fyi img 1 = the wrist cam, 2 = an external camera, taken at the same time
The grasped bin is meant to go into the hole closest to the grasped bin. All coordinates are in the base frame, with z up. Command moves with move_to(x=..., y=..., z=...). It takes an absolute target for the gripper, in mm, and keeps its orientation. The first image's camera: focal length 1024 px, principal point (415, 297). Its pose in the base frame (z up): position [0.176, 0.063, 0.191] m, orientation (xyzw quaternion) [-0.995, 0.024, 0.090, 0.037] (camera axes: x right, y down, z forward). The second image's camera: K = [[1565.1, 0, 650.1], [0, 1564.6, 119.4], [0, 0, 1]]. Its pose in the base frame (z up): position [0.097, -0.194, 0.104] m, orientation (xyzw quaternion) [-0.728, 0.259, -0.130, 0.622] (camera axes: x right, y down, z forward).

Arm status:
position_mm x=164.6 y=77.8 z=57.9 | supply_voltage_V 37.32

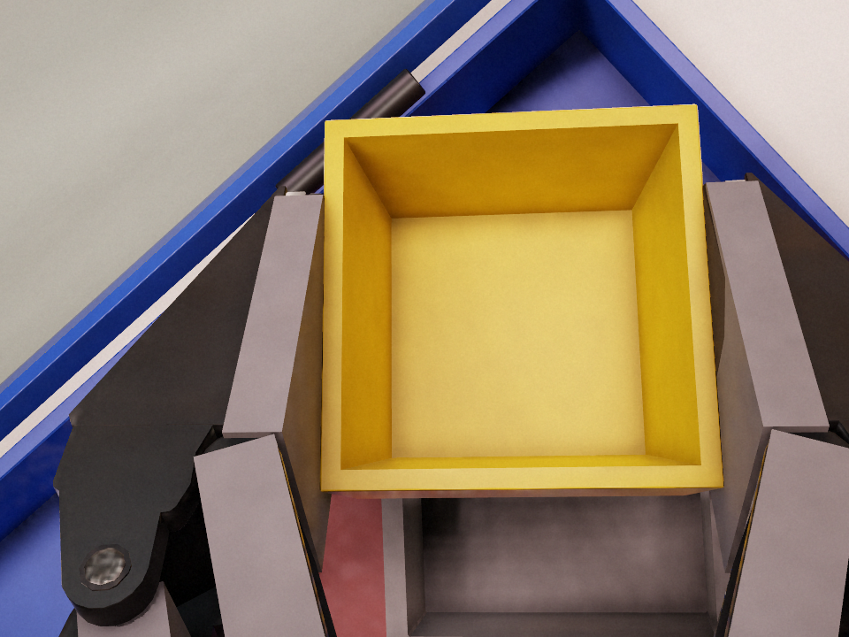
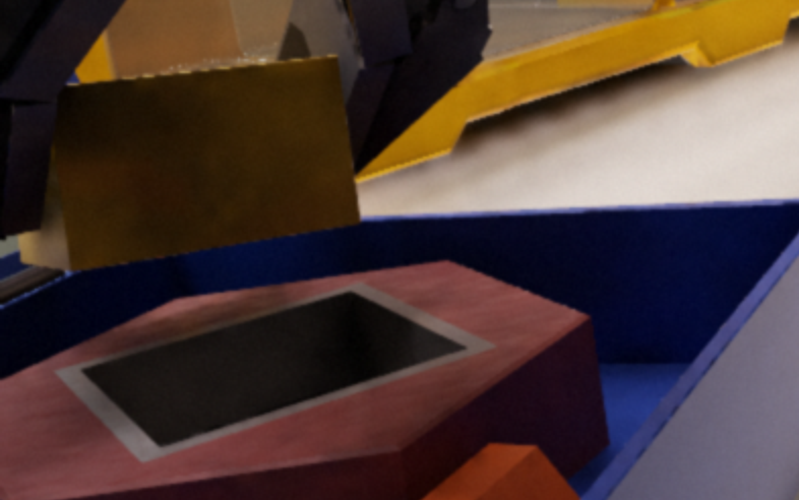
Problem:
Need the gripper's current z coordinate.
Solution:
57.9
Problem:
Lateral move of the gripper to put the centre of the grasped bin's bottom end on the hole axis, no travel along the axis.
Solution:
move_to(x=168.0, y=55.0, z=57.9)
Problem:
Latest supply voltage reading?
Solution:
37.32 V
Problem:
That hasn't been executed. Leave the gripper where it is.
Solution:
move_to(x=164.6, y=77.8, z=57.9)
